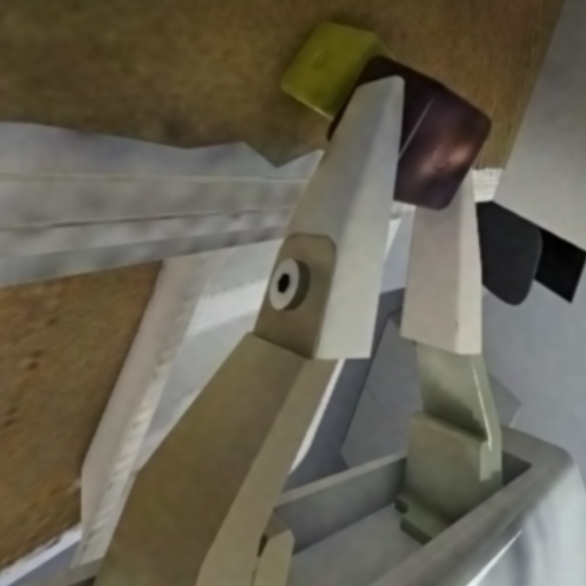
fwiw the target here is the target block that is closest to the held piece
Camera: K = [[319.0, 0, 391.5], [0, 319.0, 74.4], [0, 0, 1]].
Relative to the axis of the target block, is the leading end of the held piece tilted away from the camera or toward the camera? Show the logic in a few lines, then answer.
Leading end at (379, 109)
30 mm back along its center line: (431, 147)
If it were straight, that would be at (445, 138)
The difference has a component of 7.6 px toward the camera
At about 1.58 px/mm, that's 7.6 / 1.58 = 4.8 mm
Its tail end leans asin(4.8 / 30) = 9° that way, so its leading end points away from the camera
Final answer: Away

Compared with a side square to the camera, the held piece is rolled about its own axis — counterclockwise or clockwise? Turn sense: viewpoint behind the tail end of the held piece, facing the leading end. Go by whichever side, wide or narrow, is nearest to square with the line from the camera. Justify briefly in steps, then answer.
Across its leading end, its midline runs from (356, 149) to (402, 70)
Square to the camera, that would run from (352, 147) to (406, 73)
So it's rolled about 7° counterclockwise
Final answer: Counterclockwise

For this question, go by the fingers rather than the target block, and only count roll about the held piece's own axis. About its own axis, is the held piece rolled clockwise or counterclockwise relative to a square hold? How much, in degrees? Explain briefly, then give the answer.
Across its leading end, its midline runs from (356, 149) to (402, 70)
Square in the fingers, that would run from (352, 147) to (406, 73)
So it's rolled about 8° counterclockwise
Final answer: Counterclockwise, 8°

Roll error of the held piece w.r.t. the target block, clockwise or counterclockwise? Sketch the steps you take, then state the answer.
Across its leading end, its midline runs from (356, 149) to (402, 70)
Matched to the target block, that would run from (351, 147) to (406, 73)
So it's rolled about 8° counterclockwise
Final answer: Counterclockwise

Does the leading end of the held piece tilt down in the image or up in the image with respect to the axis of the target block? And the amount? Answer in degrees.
Up, 7°
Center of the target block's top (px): (375, 91)
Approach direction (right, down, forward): [-0.72, -0.24, 0.65]
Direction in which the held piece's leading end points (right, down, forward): [-0.56, -0.30, 0.77]
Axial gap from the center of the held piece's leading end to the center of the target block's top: 7.3 mm
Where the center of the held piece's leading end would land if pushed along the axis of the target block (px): (366, 104)
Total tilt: 12°
